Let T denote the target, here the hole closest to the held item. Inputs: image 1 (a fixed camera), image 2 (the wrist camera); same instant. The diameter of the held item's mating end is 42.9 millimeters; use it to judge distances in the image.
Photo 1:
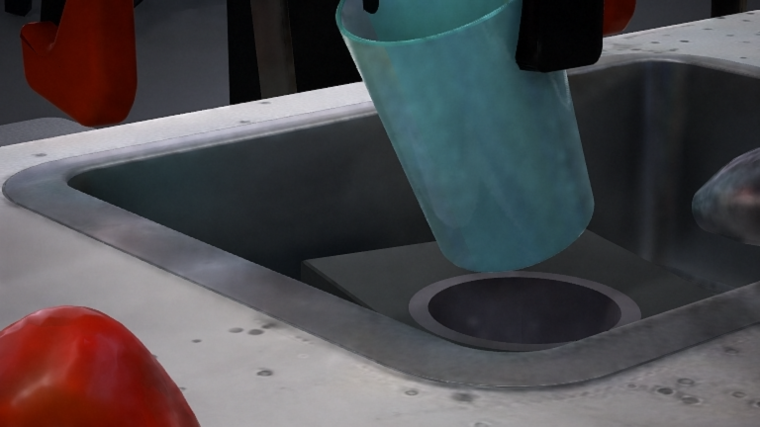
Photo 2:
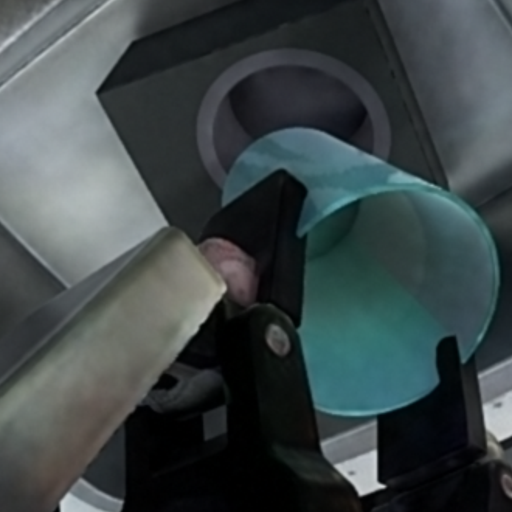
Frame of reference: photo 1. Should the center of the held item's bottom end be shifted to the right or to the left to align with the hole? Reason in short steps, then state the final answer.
Leading end at [516, 224], hole at [524, 308]
Gap along the axis ≈ 18.8 mm
Pushed straight in, it lands at [514, 299]
Its miss has a component of 9.9 px to the left
Scale that way ≈ 4.21 px/mm
Offset = 9.9 / 4.21 = 2.4 mm
Answer: right
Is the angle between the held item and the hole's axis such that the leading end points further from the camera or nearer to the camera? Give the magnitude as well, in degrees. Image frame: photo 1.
18° further
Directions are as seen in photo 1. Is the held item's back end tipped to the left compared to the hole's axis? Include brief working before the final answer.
Leading end at [516, 224]
50 mm back along its center line: [455, 47]
If it were straight, that would be at [523, 16]
The difference has a component of 65.4 px to the left
At about 4.43 px/mm, that's 65.4 / 4.43 = 14.8 mm
Its back end leans asin(14.8 / 50) = 17° that way, so its leading end points to the right
Answer: yes
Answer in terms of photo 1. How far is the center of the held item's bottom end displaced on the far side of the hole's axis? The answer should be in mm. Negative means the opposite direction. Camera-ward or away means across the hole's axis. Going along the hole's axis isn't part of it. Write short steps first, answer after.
Photo 1: leading end at [516, 224], hole at [524, 308]
Photo 2: leading end at [293, 197], hole at [292, 140]
Let g be the gap along the axis, d the offset away from photo 1's camera, and s the offset to the right in photo 1
s ≈ -2.4 mm
In photo 1 it looks 20.0 mm out along the axis: 0.94 g + 0.34 d = 20.0
In photo 2 it looks 15.1 mm out along the axis: 0.5 g + 0.87 d - 0.01 s = 15.1
Solving: g = 18.9 mm, d = 6.4 mm
Answer: 6.4
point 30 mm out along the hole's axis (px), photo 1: [528, 187]
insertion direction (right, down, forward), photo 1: [-0.01, 0.96, 0.29]
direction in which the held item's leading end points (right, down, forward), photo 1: [0.31, 0.79, 0.52]
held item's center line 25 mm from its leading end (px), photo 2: [322, 230]
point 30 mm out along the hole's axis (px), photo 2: [284, 199]
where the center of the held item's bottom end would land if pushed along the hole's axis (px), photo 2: [297, 161]
